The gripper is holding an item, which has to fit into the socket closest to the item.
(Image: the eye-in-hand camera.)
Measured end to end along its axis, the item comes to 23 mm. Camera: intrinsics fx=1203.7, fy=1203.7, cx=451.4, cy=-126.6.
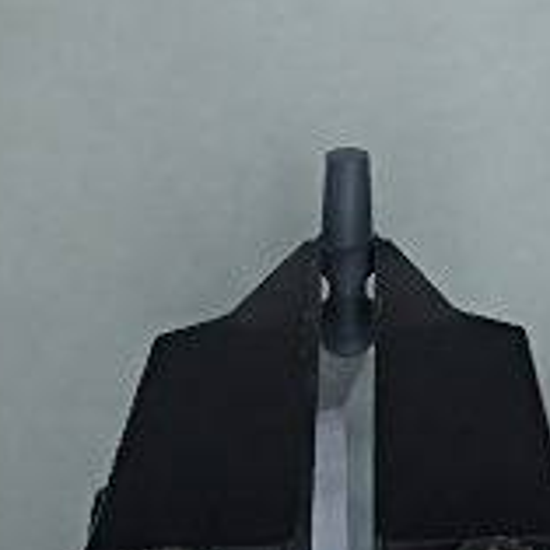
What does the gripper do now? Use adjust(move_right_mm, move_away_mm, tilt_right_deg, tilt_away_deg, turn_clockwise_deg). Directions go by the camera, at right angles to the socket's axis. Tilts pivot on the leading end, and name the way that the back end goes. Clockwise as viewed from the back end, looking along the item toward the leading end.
adjust(-8.4, 2.4, -2, -2, 0)
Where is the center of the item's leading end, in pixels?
(347, 355)
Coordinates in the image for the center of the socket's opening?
(272, 369)
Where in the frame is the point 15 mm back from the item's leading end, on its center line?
(347, 225)
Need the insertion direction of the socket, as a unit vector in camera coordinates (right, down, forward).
[0.01, 0.99, 0.14]
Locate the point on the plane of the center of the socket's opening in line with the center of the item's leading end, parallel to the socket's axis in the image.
(348, 374)
